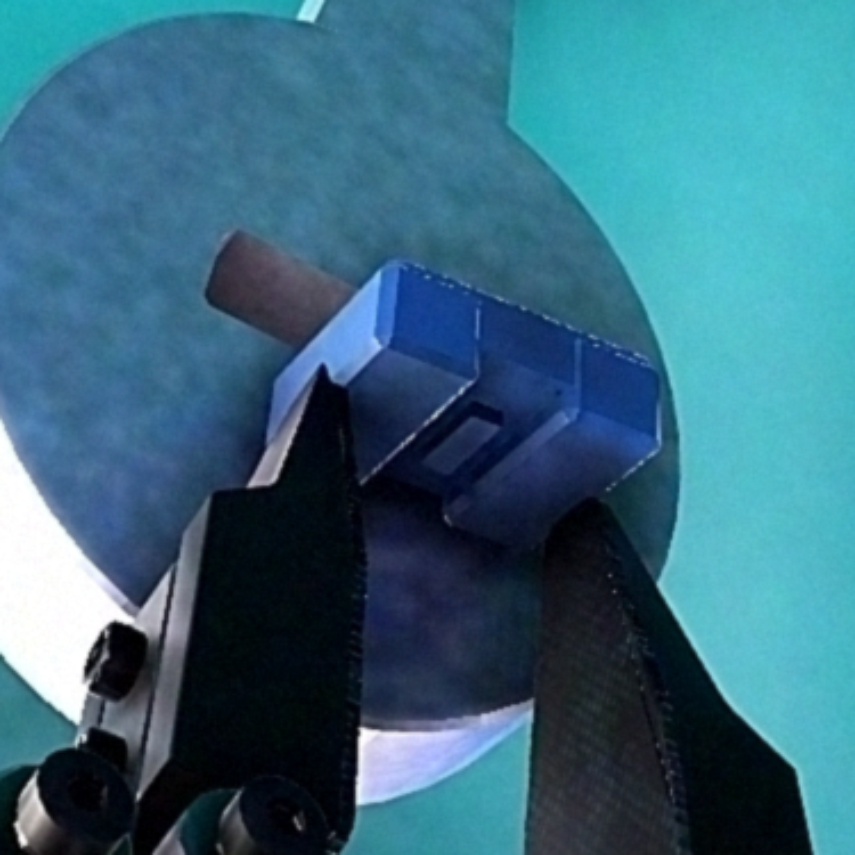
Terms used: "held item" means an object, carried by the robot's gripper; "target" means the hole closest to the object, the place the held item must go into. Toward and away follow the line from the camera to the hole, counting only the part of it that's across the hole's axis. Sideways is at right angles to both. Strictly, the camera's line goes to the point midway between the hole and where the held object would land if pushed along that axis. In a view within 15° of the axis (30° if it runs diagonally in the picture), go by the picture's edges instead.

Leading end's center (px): (400, 465)
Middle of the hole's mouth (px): (345, 327)
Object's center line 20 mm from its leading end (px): (506, 369)
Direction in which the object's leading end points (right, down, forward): [-0.47, 0.61, 0.64]
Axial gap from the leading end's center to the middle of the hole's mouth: 1.0 mm
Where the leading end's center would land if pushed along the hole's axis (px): (395, 470)
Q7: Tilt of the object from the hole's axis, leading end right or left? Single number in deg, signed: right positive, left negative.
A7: -1
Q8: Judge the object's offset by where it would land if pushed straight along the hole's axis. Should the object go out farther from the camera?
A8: Yes
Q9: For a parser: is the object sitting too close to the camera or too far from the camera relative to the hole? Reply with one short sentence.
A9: It is too close to the camera.
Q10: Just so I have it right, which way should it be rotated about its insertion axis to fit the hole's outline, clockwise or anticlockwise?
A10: Clockwise
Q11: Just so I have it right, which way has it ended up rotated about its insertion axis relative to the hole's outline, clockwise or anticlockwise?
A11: Anticlockwise
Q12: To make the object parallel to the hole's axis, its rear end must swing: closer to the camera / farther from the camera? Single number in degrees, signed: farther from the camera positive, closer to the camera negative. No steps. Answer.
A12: 0
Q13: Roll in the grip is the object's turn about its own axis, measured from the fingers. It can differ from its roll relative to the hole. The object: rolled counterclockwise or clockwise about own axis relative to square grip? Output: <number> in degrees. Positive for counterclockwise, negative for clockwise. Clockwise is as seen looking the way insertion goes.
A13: 7
